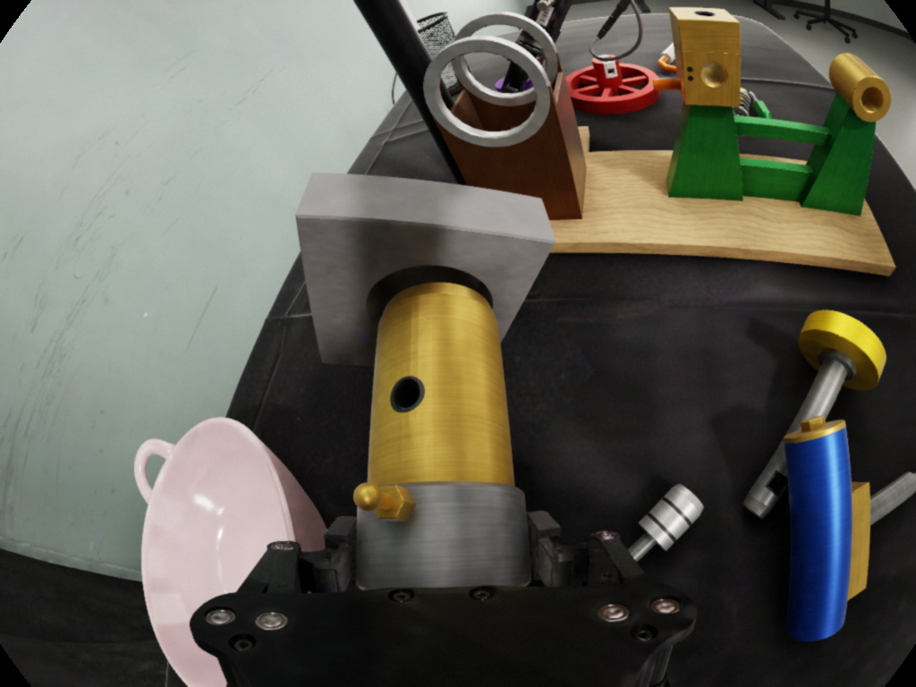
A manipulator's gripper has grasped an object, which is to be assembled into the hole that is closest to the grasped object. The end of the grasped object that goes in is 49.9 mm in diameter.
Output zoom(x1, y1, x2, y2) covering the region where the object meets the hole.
zoom(160, 160, 640, 640)
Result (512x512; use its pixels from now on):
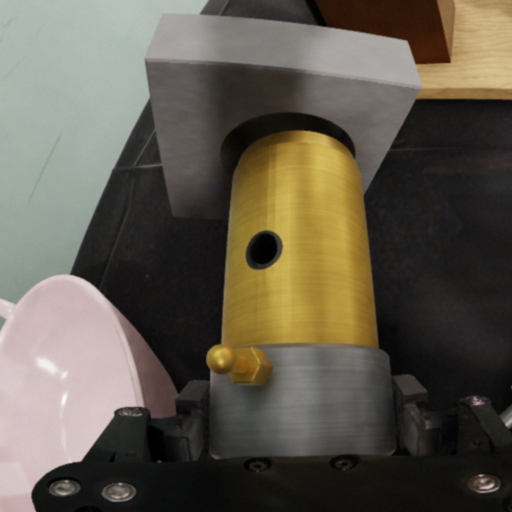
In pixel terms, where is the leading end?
[296, 168]
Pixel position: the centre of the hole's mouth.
[287, 159]
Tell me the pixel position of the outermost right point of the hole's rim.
[355, 158]
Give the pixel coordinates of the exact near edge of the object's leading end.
[296, 129]
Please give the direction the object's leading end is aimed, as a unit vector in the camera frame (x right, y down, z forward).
[-0.04, -0.84, 0.54]
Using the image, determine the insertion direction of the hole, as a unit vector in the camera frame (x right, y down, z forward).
[-0.05, -0.85, 0.52]
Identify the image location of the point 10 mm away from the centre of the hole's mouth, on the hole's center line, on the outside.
[287, 180]
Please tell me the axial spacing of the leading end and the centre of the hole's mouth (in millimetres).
1
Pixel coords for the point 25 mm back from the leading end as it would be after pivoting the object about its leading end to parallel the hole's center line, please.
[298, 224]
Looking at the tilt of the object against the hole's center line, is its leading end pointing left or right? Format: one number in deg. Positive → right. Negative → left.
1
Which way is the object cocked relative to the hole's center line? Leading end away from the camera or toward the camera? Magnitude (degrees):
1° away
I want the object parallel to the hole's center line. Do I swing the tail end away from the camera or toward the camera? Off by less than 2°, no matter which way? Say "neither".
neither
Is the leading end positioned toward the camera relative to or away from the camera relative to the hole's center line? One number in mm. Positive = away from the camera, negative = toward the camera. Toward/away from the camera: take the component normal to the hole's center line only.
5
